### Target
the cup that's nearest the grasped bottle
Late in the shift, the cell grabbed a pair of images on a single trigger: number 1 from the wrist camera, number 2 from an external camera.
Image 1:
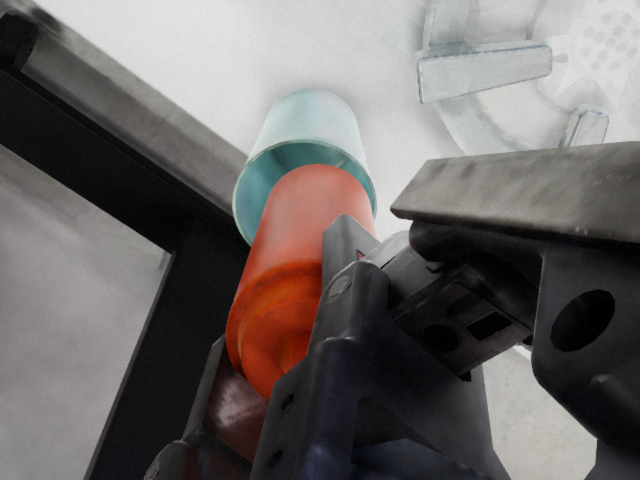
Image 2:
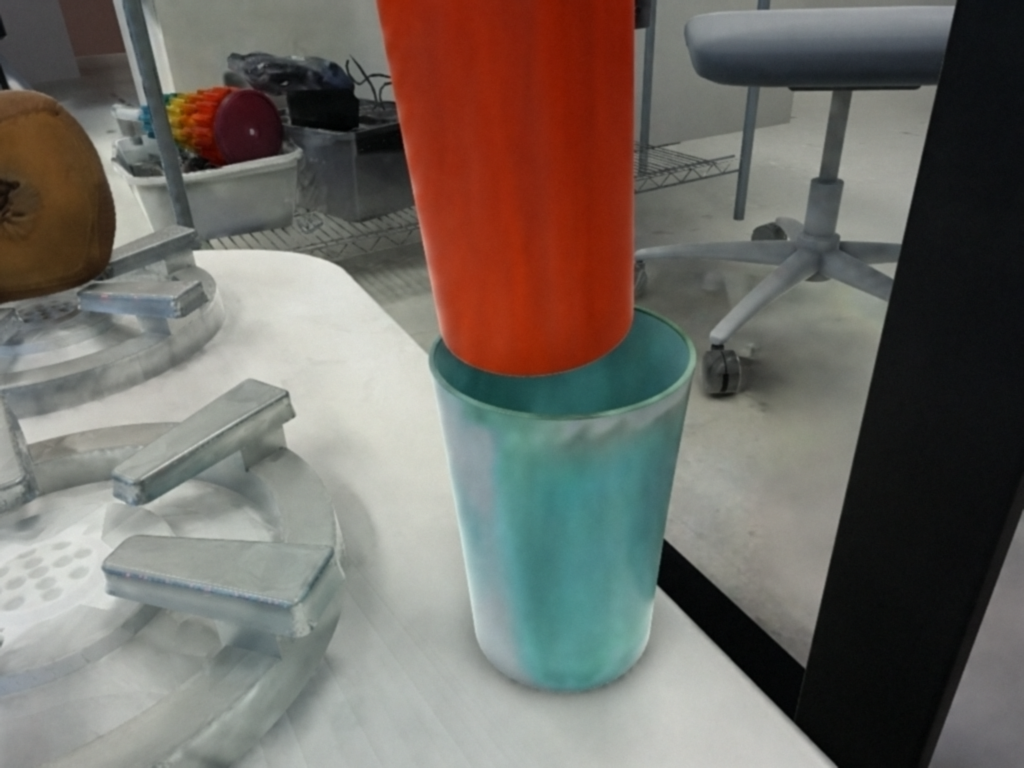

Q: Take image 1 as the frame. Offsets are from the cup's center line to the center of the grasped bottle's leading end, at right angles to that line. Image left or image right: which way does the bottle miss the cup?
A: Image right

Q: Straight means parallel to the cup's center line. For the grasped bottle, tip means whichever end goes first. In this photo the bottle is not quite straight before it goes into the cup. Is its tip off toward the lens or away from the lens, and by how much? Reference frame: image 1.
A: Away from the lens, 9°

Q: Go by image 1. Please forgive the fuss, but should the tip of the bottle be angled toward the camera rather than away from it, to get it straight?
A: Yes

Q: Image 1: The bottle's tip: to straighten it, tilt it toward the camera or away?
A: Toward, by 9°.
